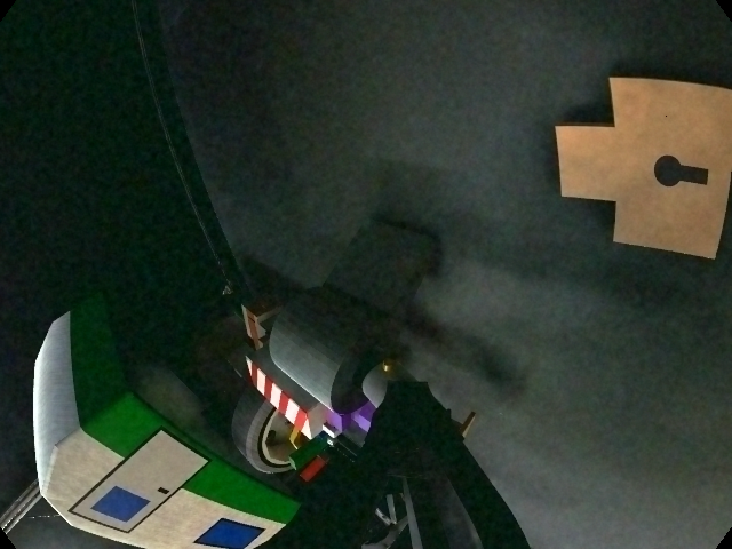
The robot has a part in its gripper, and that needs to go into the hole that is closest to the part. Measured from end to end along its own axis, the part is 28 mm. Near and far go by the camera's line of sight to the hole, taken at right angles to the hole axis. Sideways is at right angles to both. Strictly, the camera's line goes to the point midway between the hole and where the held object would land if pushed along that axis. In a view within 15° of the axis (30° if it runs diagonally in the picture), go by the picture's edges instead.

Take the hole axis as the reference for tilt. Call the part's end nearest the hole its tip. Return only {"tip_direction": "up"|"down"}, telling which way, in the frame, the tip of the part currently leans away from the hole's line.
{"tip_direction": "up"}
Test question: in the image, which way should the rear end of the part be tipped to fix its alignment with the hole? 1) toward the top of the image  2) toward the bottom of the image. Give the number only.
1
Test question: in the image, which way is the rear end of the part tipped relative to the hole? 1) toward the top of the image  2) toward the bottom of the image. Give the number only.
2
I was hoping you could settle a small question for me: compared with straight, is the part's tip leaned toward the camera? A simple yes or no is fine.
No
